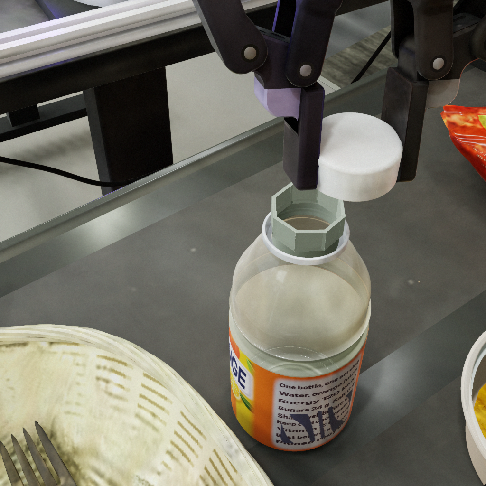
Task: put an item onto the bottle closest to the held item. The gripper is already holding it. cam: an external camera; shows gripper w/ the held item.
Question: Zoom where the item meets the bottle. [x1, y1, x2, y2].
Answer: [230, 70, 470, 310]
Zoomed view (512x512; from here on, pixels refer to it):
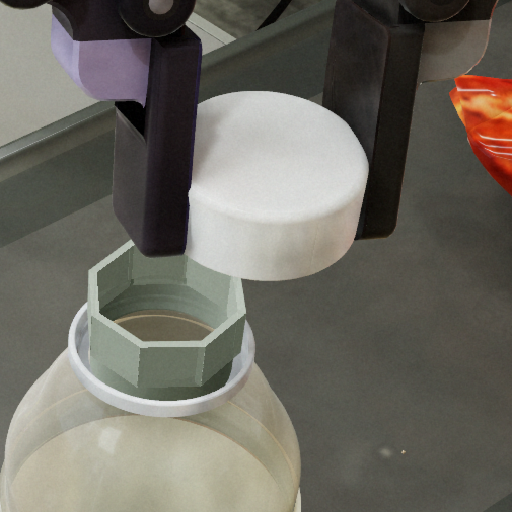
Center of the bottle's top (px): [167, 290]
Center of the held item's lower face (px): [256, 213]
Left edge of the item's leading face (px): [157, 201]
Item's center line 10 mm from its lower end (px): [264, 168]
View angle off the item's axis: 49°
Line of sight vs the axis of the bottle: 46°
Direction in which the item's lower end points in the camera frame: [-0.02, 0.68, 0.74]
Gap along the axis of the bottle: 12.4 mm
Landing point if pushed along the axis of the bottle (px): [248, 265]
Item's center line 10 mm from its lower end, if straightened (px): [263, 168]
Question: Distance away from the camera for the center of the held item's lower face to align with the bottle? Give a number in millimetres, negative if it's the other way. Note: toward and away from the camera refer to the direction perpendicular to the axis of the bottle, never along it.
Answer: -8.8
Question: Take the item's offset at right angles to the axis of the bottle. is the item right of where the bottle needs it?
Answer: yes
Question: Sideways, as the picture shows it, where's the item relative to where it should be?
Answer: Too far right
